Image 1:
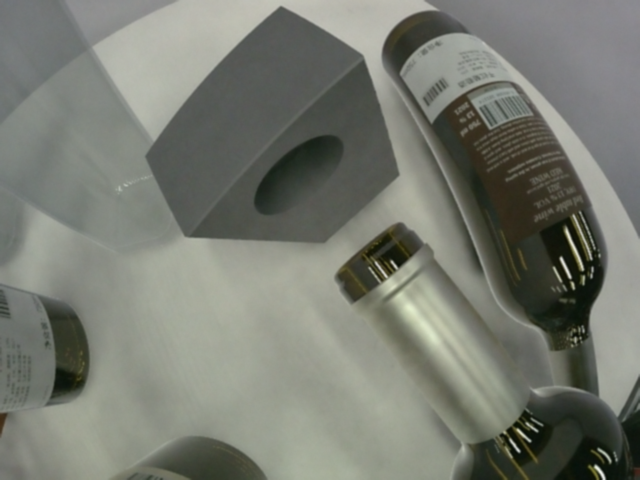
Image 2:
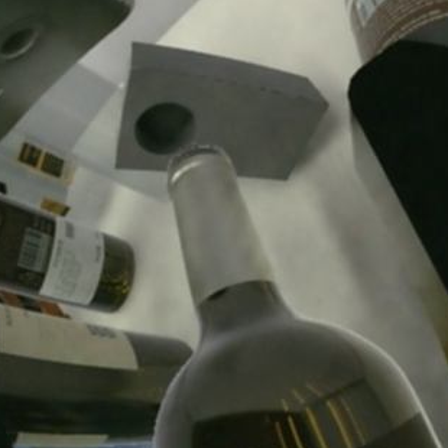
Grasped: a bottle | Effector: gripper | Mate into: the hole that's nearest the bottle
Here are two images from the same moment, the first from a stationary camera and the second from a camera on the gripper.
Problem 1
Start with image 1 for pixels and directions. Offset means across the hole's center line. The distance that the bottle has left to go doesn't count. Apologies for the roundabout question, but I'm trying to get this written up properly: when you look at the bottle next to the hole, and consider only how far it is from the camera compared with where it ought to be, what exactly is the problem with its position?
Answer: It's too far from the camera

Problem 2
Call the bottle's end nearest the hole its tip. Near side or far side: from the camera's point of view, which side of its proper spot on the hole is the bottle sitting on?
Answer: Far side

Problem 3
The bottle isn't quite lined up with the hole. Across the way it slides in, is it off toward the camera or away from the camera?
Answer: away

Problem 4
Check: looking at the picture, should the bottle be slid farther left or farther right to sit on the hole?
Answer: Farther left

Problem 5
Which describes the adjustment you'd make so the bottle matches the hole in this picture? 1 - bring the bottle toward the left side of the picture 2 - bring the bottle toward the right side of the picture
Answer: 1

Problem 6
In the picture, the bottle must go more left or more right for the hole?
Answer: More left
